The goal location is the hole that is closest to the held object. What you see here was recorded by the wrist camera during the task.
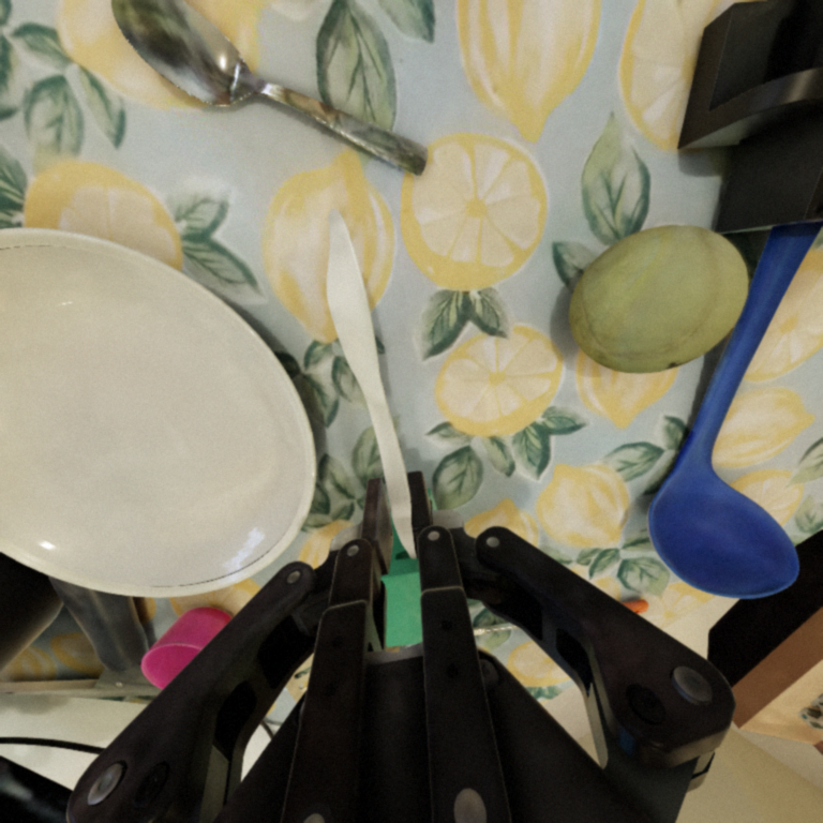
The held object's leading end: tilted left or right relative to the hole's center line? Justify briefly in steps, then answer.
Leading end at (414, 557)
50 mm back along its center line: (394, 476)
If it were straight, that would be at (383, 480)
The difference has a component of 12.1 px right
At about 2.13 px/mm, that's 12.1 / 2.13 = 5.7 mm
Its rear end leans asin(5.7 / 50) = 7° that way, so its leading end points left
Final answer: Left
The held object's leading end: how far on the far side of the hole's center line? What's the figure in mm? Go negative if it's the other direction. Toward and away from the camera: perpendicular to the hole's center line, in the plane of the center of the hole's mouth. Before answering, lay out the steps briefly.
Leading end at (414, 557), hole at (407, 554)
Gap along the axis ≈ 1.7 mm
Pushed straight in, it lands at (415, 559)
Its miss has a component of 8.0 px towards the camera
Scale that way ≈ 1.41 px/mm
Offset = 8.0 / 1.41 = 5.7 mm
Final answer: -5.7
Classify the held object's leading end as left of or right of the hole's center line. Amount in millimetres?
Right, 2.6 mm
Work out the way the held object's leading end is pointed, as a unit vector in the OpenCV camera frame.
[0.19, 0.93, 0.32]
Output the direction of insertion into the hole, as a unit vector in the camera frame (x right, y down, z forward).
[0.30, 0.89, 0.34]
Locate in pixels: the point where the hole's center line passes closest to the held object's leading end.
(406, 551)
